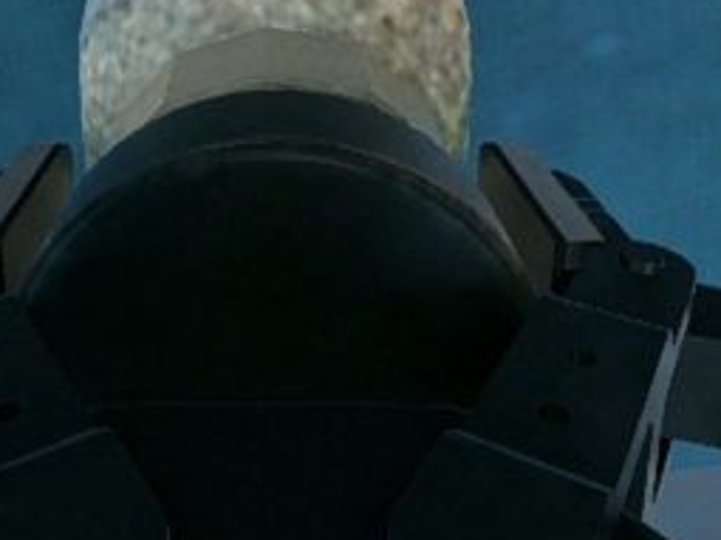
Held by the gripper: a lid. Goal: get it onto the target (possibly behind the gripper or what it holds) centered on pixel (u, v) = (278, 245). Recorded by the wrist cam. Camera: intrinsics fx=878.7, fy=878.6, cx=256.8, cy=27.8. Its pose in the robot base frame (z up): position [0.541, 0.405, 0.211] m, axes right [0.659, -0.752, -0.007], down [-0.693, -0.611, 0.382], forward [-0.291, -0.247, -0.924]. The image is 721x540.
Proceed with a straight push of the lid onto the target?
No. Swing the lid's tail end 8° away from the viewer, pivoting on its leading end. Then push it straight on.
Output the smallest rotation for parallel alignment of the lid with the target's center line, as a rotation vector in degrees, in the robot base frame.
[6, -6, 0]
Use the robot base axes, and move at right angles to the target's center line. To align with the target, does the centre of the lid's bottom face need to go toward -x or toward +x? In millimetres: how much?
+x, 1 mm
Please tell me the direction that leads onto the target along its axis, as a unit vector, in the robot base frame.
[0.00, 0.00, -1.00]
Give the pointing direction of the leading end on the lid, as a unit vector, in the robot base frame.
[-0.10, -0.10, -0.99]
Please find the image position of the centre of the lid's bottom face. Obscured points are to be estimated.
x=276, y=310
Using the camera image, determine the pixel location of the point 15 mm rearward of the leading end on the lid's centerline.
x=277, y=378
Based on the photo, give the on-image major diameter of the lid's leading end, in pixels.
471 px
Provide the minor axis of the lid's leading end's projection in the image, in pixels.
419 px
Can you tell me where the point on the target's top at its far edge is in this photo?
x=281, y=390
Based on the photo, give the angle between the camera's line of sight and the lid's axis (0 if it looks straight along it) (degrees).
32°
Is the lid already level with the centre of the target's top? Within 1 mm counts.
no
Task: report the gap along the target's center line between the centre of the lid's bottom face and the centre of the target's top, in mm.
14 mm
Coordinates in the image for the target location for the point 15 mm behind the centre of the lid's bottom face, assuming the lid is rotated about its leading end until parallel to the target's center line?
x=277, y=393
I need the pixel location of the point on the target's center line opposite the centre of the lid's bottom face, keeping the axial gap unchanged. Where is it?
x=279, y=308
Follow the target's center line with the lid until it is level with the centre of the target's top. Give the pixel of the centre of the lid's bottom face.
x=275, y=247
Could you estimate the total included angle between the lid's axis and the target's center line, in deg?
8°
